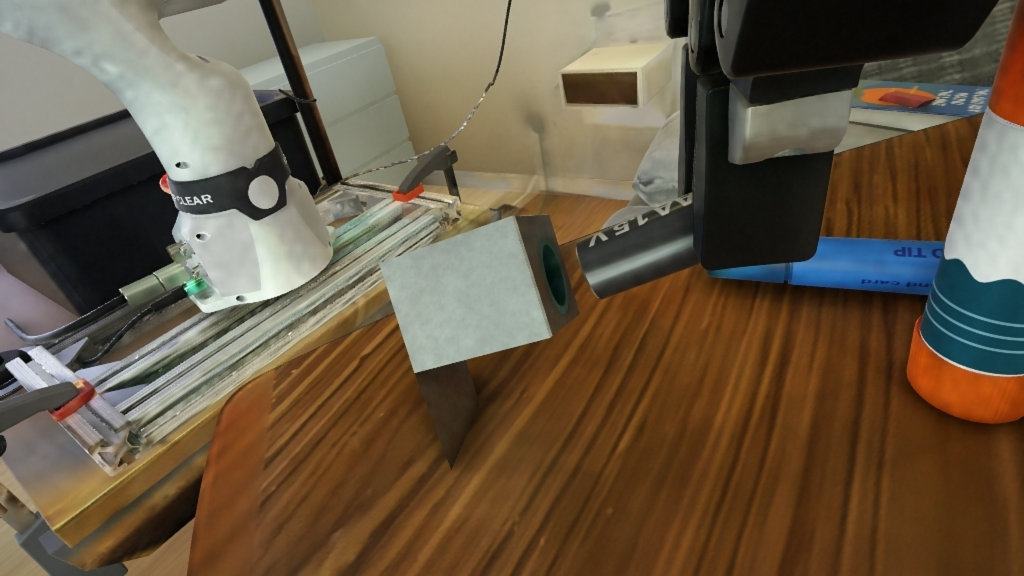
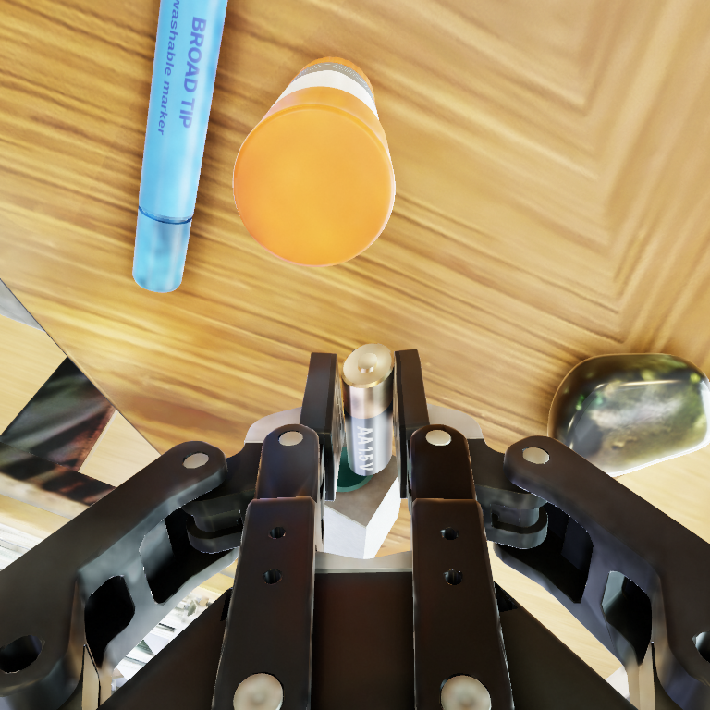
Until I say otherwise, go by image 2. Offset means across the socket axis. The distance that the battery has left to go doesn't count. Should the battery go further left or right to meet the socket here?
left

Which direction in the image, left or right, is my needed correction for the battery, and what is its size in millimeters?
Left, 6.7 mm

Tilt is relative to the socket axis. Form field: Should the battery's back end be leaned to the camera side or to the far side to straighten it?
The back end should be leaned 4° to the far side.

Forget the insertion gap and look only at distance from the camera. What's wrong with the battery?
Too close to the camera.

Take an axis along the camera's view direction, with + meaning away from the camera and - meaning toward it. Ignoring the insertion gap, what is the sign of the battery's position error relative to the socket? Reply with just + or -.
-

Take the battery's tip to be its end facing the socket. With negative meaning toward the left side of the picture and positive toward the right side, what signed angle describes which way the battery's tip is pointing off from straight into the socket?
+4°

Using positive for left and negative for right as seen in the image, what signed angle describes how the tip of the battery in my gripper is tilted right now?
-4°

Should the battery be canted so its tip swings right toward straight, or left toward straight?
Left
